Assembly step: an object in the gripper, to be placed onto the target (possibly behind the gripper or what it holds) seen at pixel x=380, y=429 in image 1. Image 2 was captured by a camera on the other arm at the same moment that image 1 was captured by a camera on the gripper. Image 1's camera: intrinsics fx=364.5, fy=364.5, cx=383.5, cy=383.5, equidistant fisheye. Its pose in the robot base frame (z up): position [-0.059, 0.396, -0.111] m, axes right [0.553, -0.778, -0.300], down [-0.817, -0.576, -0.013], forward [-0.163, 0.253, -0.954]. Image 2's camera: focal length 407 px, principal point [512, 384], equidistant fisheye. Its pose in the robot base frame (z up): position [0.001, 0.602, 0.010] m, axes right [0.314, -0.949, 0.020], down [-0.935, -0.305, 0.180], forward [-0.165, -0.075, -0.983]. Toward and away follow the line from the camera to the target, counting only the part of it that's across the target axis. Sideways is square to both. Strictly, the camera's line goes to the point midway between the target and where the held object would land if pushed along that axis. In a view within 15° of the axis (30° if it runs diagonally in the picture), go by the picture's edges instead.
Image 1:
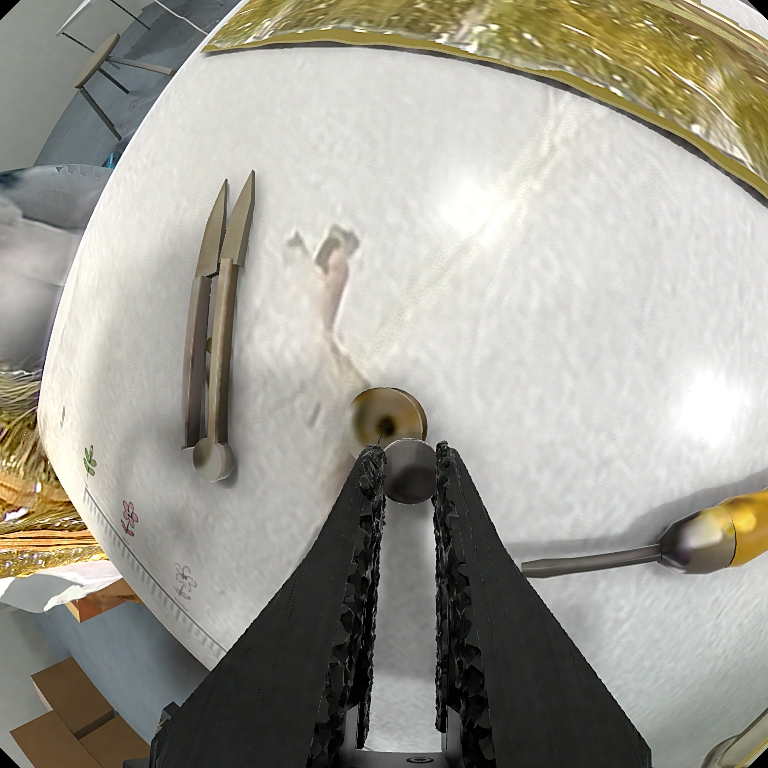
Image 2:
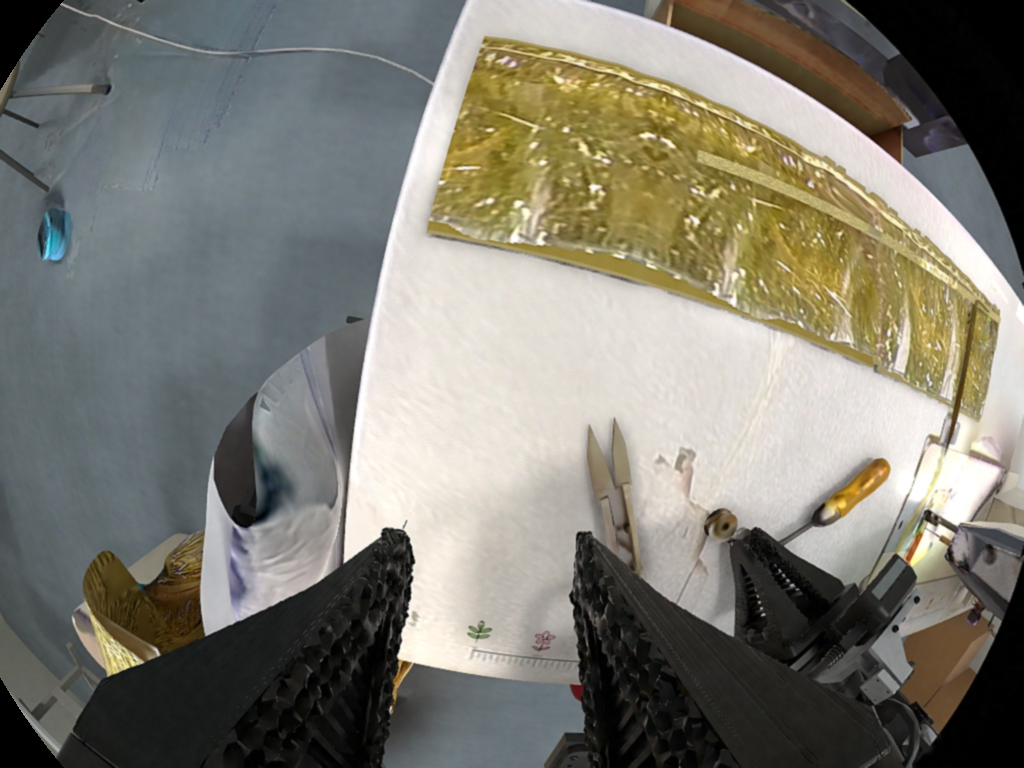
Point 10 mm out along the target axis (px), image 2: [730, 535]
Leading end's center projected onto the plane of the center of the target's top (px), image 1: [414, 465]
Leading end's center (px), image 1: [409, 469]
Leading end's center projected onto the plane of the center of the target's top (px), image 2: [735, 534]
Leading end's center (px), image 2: [739, 538]
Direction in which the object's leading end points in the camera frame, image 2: [-0.24, -0.08, 0.97]
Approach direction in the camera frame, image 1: [0.30, 0.01, 0.95]

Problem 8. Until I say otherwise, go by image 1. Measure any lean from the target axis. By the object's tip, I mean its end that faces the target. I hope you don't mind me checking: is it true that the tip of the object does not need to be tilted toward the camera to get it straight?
No

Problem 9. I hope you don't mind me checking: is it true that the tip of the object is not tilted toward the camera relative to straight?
Yes
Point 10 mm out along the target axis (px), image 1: [368, 433]

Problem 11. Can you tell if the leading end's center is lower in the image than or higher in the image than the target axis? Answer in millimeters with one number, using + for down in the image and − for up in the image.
13.4

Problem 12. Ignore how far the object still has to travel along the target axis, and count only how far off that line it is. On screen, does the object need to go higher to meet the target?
Yes
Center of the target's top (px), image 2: [723, 528]

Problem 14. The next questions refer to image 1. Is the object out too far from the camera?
No
